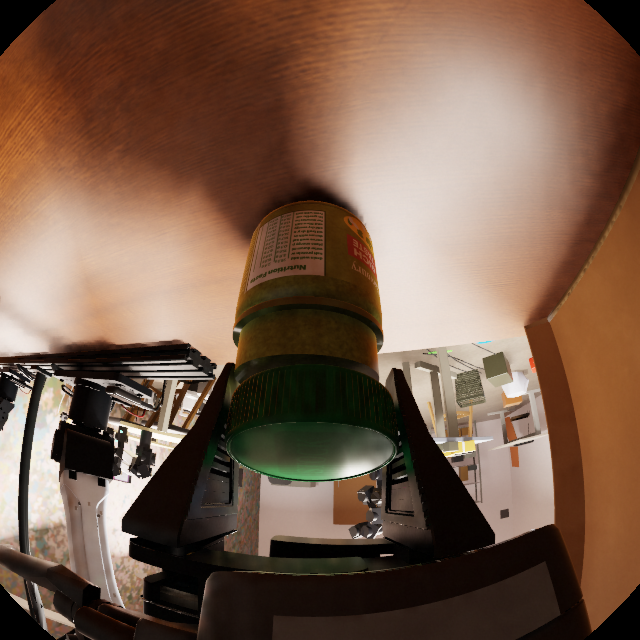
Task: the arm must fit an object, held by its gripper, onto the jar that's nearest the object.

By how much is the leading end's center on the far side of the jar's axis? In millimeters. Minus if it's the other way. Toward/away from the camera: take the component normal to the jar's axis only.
4.7

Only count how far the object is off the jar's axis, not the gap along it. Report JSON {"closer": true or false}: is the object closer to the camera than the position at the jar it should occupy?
{"closer": false}
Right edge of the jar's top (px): (378,384)
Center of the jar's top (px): (306,383)

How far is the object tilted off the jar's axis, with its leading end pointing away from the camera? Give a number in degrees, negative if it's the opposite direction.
18

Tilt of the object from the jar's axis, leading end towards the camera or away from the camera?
Away
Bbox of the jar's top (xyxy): [233, 354, 380, 401]
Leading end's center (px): (312,414)
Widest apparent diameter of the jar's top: 147 px
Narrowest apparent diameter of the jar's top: 47 px
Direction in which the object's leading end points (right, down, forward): [0.00, -0.67, 0.75]
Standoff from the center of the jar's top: 12.0 mm
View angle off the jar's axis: 72 deg
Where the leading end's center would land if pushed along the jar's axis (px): (312,387)
